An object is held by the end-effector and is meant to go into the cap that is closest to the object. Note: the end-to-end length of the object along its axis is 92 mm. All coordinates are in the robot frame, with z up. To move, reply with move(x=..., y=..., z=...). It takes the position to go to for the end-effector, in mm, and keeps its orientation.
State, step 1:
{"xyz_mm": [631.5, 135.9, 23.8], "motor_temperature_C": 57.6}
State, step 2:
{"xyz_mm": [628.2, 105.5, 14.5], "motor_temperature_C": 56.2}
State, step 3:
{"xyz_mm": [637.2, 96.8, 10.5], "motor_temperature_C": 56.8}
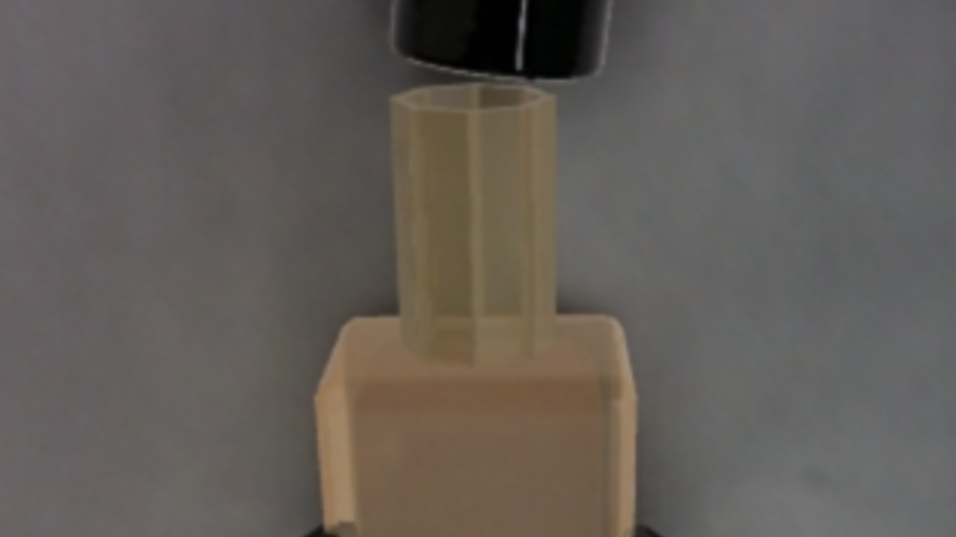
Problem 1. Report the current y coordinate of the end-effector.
96.8

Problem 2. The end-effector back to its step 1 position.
move(x=631.5, y=135.9, z=23.8)
